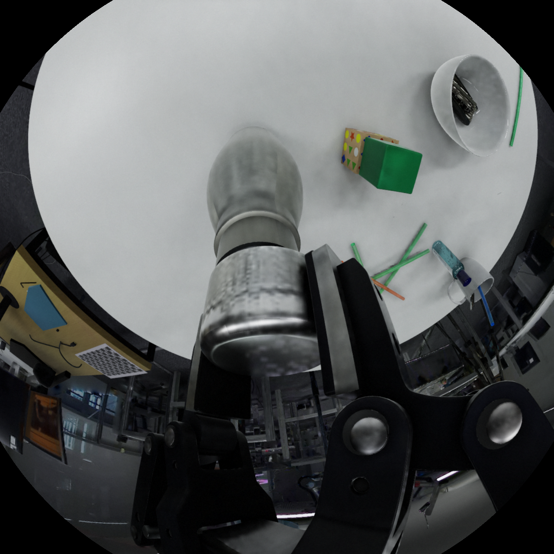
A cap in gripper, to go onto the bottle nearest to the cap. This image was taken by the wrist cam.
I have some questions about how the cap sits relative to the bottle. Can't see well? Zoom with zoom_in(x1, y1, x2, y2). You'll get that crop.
zoom_in(170, 210, 380, 420)
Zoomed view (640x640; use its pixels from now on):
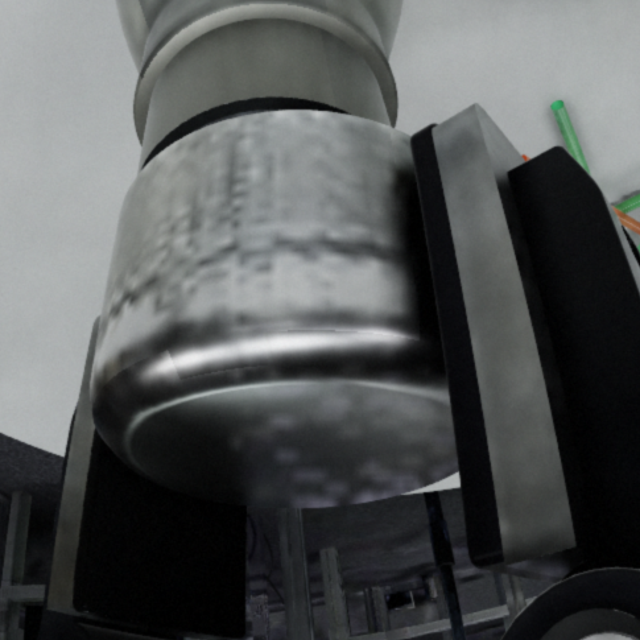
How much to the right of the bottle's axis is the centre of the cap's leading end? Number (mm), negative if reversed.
2.5
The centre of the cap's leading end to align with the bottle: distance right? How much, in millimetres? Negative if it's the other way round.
-2.5
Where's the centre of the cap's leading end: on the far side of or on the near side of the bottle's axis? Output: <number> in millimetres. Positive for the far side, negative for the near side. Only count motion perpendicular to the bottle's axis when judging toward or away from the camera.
0.3
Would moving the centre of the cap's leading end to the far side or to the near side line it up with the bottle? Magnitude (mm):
near side, 0.3 mm
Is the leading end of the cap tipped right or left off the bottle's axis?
right
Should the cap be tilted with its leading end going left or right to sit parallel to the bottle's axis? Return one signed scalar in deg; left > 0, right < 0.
3
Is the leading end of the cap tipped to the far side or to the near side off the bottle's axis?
near side
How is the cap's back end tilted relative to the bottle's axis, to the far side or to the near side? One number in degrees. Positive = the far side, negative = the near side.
5
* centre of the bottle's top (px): [271, 213]
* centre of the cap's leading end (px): [296, 236]
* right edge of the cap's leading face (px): [467, 229]
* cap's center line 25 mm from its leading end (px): [301, 446]
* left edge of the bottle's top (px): [134, 224]
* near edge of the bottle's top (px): [261, 95]
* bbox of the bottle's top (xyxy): [133, 95, 409, 302]
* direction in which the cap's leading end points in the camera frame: [-0.04, -0.74, 0.67]
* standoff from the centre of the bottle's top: 3.7 mm
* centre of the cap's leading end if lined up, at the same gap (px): [273, 235]
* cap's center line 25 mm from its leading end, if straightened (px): [316, 435]
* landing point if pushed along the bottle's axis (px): [293, 213]
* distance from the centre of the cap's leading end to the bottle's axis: 2.6 mm
